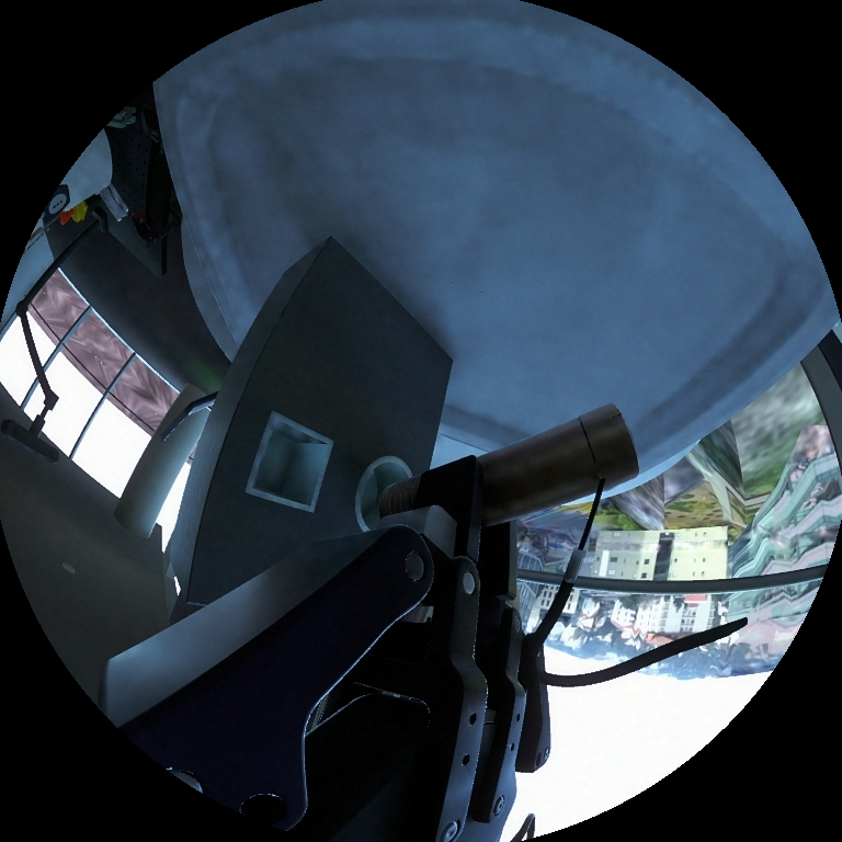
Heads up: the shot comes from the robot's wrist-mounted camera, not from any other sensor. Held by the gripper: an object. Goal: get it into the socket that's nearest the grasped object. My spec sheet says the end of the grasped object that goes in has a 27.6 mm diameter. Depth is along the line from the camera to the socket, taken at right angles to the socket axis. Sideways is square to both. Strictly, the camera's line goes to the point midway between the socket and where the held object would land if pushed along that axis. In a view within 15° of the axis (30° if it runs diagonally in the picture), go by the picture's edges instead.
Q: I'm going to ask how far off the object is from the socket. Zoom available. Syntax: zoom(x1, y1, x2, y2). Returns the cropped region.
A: zoom(300, 390, 640, 730)
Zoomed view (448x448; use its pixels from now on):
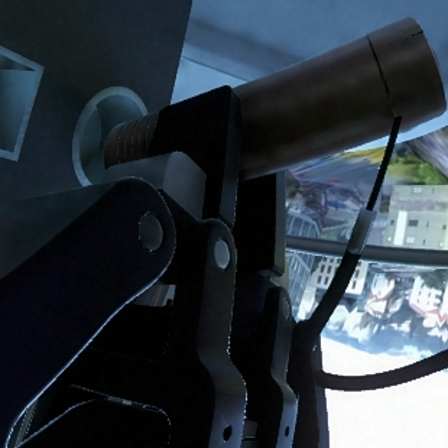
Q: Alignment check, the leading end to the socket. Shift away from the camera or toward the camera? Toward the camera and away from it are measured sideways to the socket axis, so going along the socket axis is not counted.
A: toward
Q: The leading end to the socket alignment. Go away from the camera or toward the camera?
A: toward
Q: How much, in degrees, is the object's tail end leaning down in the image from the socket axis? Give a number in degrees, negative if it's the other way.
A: -22
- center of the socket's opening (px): (115, 143)
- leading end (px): (132, 165)
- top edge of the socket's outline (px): (125, 96)
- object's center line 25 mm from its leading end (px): (199, 146)
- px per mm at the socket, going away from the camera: 2.1
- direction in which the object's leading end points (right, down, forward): [-0.81, 0.38, 0.46]
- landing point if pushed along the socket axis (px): (119, 162)
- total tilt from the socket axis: 22 deg
